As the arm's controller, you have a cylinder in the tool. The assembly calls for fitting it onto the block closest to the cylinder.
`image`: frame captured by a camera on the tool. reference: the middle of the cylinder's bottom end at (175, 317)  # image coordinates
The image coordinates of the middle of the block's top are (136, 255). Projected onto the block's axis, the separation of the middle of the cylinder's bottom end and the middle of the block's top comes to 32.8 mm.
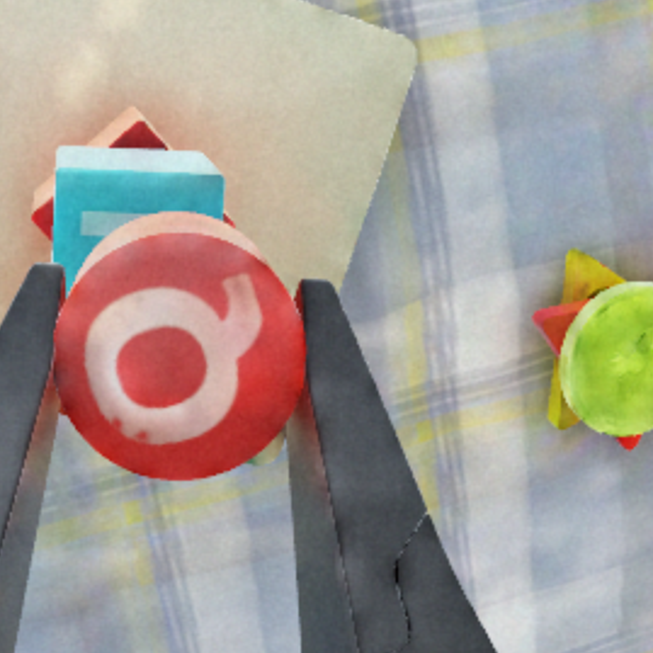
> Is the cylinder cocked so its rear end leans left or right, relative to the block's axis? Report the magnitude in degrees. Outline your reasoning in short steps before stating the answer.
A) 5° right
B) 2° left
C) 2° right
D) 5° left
Leading end at (175, 317)
20 mm back along its center line: (178, 346)
If it were straight, that would be at (190, 360)
The difference has a component of 12.4 px left
At about 7.92 px/mm, that's 12.4 / 7.92 = 1.6 mm
Its rear end leans asin(1.6 / 20) = 5° that way, so its leading end points right
So: D
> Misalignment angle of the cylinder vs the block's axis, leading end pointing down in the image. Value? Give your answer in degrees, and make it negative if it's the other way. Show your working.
Leading end at (175, 317)
20 mm back along its center line: (178, 346)
If it were straight, that would be at (190, 360)
The difference has a component of 14.2 px up in the image
At about 7.57 px/mm, that's 14.2 / 7.57 = 1.9 mm
Its rear end leans asin(1.9 / 20) = 5° that way, so its leading end points down in the image
So: 5
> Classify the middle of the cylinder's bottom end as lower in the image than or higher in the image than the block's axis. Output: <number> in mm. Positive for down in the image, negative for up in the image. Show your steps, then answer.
Leading end at (175, 317), block at (136, 255)
Gap along the axis ≈ 32.8 mm
Pushed straight on, it lands at (158, 264)
Its miss has a component of 9.2 px down in the image
Scale that way ≈ 5.71 px/mm
Offset = 9.2 / 5.71 = 1.6 mm
So: 1.6
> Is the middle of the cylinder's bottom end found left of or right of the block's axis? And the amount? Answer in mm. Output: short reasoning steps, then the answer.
Leading end at (175, 317), block at (136, 255)
Gap along the axis ≈ 32.8 mm
Pushed straight on, it lands at (158, 264)
Its miss has a component of 21.2 px right
Scale that way ≈ 5.85 px/mm
Offset = 21.2 / 5.85 = 3.6 mm
So: 3.6 mm right
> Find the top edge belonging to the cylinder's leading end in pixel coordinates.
(176, 210)
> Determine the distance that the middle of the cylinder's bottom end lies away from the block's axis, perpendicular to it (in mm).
4.0
